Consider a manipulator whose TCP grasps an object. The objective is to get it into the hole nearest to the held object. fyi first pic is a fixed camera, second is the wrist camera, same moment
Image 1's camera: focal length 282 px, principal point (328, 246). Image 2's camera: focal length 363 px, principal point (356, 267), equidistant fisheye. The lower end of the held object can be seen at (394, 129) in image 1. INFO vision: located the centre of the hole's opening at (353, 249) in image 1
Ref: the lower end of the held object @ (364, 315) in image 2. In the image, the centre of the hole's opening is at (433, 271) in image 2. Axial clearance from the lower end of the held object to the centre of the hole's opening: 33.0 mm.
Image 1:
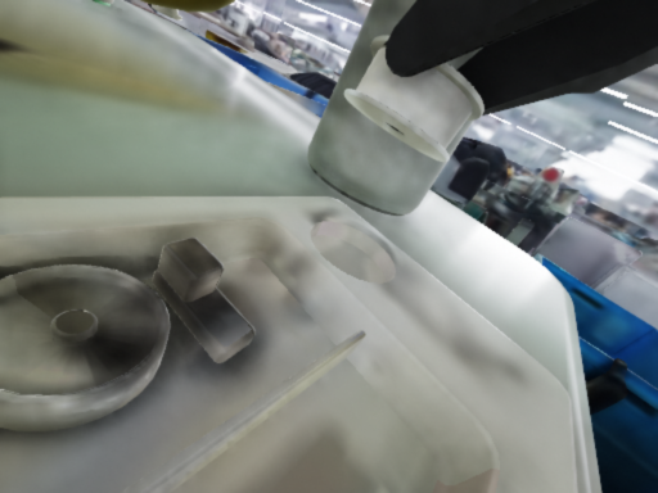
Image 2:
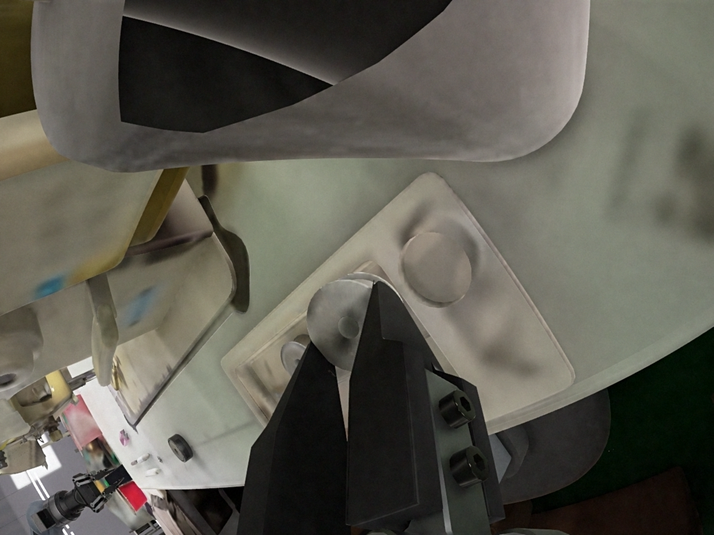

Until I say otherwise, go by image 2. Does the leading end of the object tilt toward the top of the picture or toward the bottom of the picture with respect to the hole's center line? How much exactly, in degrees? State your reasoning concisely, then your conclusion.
Leading end at (364, 315)
10 mm back along its center line: (349, 327)
If it were straight, that would be at (345, 330)
The difference has a component of 4.1 px toward the top of the picture
At about 3.3 px/mm, that's 4.1 / 3.3 = 1.2 mm
Its tail end leans asin(1.2 / 10) = 7° that way, so its leading end points toward the bottom of the picture
So: 7° down
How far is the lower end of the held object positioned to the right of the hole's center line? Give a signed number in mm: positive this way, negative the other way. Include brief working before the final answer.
Leading end at (364, 315), hole at (433, 271)
Gap along the axis ≈ 33.0 mm
Pushed straight in, it lands at (410, 280)
Its miss has a component of 22.6 px left
Scale that way ≈ 2.66 px/mm
Offset = 22.6 / 2.66 = 8.5 mm
So: -8.5
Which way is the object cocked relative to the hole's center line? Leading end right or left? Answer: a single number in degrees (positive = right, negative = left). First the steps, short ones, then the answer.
Leading end at (364, 315)
10 mm back along its center line: (349, 327)
If it were straight, that would be at (345, 330)
The difference has a component of 4.1 px right
At about 3.33 px/mm, that's 4.1 / 3.33 = 1.2 mm
Its tail end leans asin(1.2 / 10) = 7° that way, so its leading end points left
So: -7
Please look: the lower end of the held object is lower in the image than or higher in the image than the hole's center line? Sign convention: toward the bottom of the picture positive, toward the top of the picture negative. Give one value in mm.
5.0
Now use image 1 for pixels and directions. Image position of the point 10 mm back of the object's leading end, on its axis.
(424, 83)
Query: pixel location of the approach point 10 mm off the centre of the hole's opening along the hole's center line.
(371, 221)
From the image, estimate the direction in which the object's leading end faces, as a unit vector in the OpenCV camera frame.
[-0.52, 0.79, 0.33]
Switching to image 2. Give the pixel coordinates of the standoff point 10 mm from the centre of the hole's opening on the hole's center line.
(422, 280)
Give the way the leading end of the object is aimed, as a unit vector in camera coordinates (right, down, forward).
[0.41, -0.18, 0.89]
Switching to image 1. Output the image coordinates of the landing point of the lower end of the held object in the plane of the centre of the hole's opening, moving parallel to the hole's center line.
(328, 249)
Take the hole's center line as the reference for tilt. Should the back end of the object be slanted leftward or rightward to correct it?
It should be slanted leftward.
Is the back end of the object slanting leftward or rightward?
It slants rightward.
